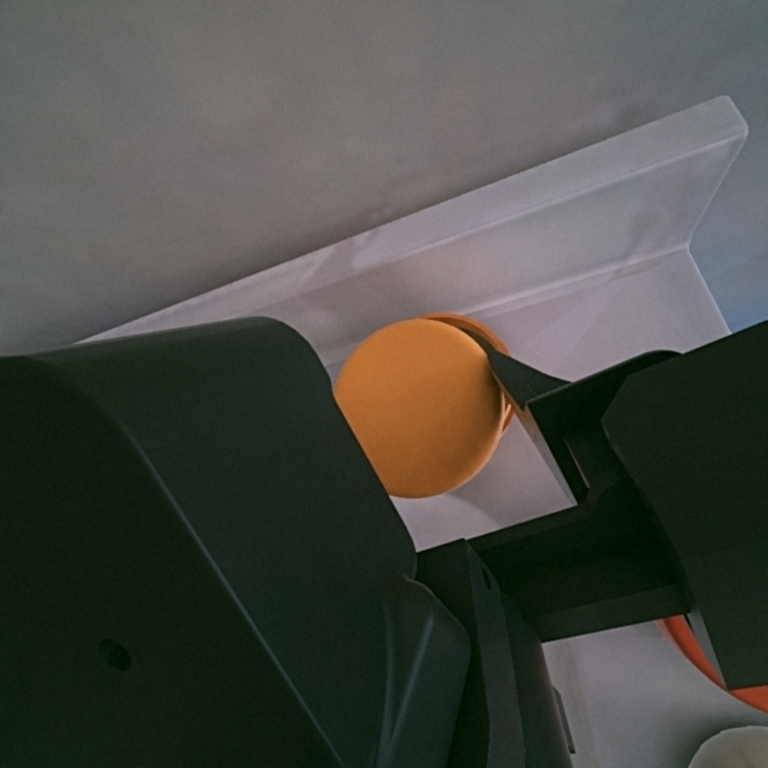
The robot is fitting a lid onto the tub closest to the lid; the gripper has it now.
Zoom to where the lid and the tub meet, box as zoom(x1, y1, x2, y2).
zoom(230, 250, 610, 630)
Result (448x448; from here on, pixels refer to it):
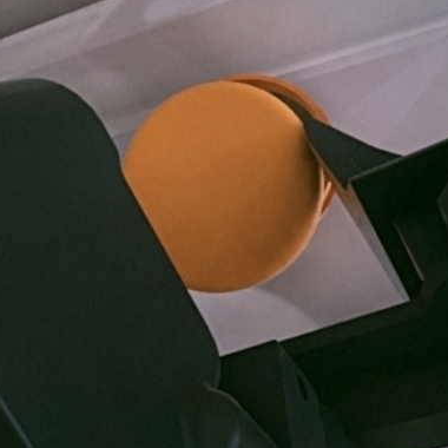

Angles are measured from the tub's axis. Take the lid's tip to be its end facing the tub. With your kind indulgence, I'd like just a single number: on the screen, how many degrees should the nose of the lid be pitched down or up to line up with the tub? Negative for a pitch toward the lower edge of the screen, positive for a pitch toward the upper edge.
-4°

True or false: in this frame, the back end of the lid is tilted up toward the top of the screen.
False

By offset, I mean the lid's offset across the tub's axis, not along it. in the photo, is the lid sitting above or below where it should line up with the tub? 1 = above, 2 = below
2

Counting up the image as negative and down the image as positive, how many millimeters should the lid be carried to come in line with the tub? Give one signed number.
-13.4 mm
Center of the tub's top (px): (240, 155)
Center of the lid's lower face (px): (220, 186)
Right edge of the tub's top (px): (334, 146)
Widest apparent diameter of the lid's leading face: 202 px
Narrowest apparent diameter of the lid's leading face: 188 px
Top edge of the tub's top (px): (237, 74)
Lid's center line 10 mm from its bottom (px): (209, 183)
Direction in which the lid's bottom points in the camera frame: [0.43, 0.19, 0.88]
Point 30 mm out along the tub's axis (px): (221, 129)
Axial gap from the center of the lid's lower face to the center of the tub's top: 7.1 mm
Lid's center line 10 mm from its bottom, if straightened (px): (212, 180)
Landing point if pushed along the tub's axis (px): (224, 190)
